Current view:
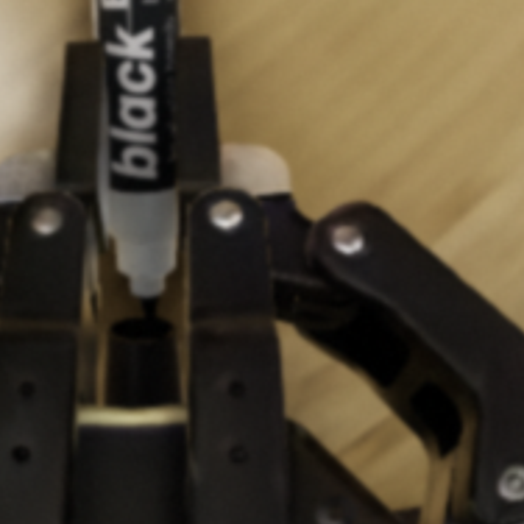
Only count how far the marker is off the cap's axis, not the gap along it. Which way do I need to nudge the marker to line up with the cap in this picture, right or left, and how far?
Left, 2 mm

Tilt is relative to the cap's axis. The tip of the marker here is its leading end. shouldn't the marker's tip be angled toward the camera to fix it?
yes
